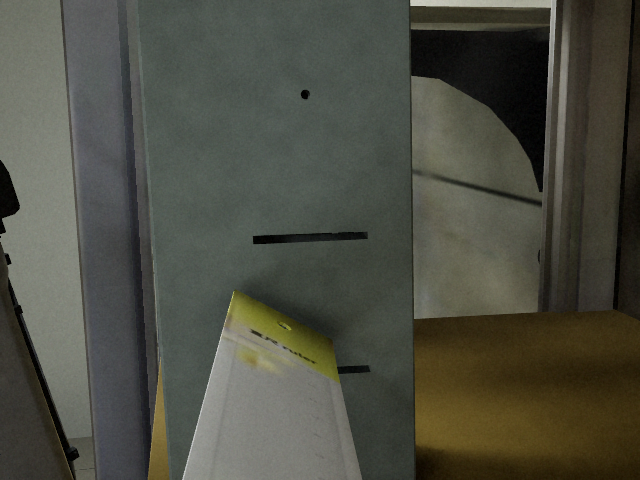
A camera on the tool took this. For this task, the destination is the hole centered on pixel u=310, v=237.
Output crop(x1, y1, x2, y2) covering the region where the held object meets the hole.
crop(70, 130, 420, 480)
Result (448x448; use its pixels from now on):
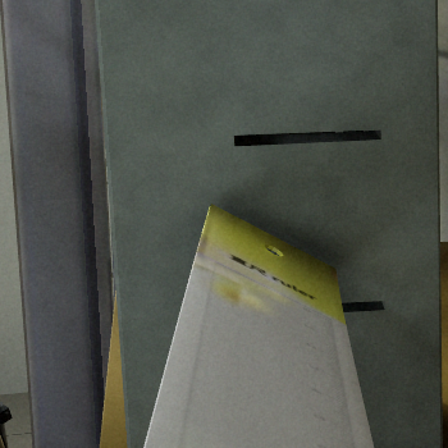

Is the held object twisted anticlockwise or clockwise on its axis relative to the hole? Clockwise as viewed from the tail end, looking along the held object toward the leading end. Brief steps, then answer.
Across its leading end, its midline runs from [210, 205] to [335, 270]
Matched to the hole, that would run from [202, 241] to [344, 234]
So it's rolled about 31° clockwise
Answer: Clockwise

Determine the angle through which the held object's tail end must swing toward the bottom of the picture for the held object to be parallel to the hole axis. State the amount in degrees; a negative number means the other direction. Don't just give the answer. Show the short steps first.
Leading end at [273, 238]
50 mm back along its center line: [274, 303]
If it were straight, that would be at [276, 302]
The difference has a component of 1.5 px toward the bottom of the picture
At about 4.56 px/mm, that's 1.5 / 4.56 = 0.3 mm
Its tail end leans asin(0.3 / 50) = 0° that way
Answer: 0

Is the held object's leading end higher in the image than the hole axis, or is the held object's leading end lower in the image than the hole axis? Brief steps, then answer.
Leading end at [273, 238], hole at [307, 137]
Gap along the axis ≈ 2.5 mm
Pushed straight in, it lands at [273, 235]
Its miss has a component of 97.6 px toward the bottom of the picture
Scale that way ≈ 3.7 px/mm
Offset = 97.6 / 3.7 = 26.4 mm
Answer: Lower

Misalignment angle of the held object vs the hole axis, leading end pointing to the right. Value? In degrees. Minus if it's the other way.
0
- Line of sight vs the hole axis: 10°
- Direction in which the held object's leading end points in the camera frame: [-0.05, -0.17, 0.98]
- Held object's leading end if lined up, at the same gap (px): [308, 139]
